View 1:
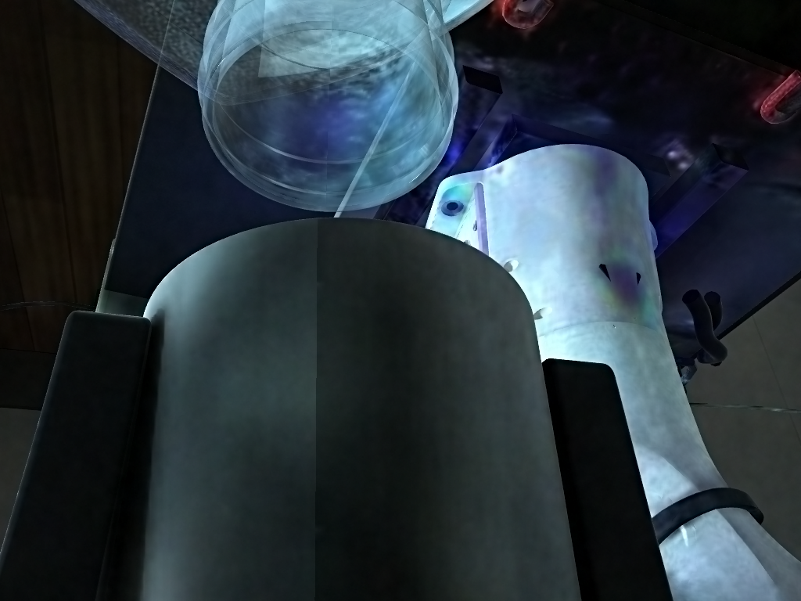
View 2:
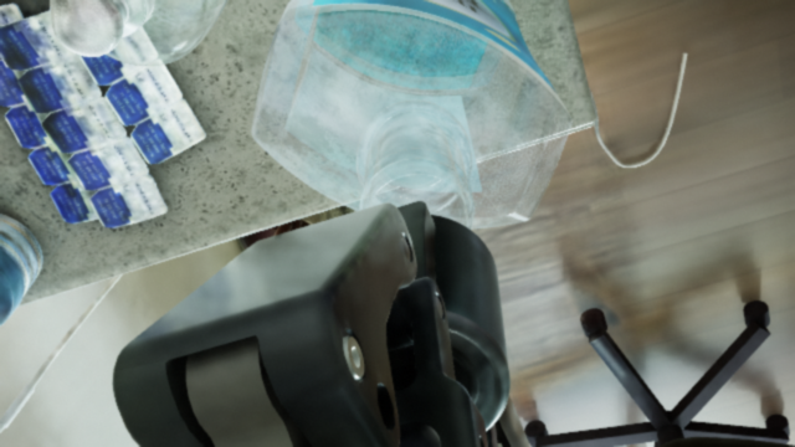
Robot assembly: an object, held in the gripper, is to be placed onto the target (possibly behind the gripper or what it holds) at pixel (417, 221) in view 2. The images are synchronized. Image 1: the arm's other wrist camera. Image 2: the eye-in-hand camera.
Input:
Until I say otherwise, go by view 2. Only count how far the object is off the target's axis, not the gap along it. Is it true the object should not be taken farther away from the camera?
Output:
No
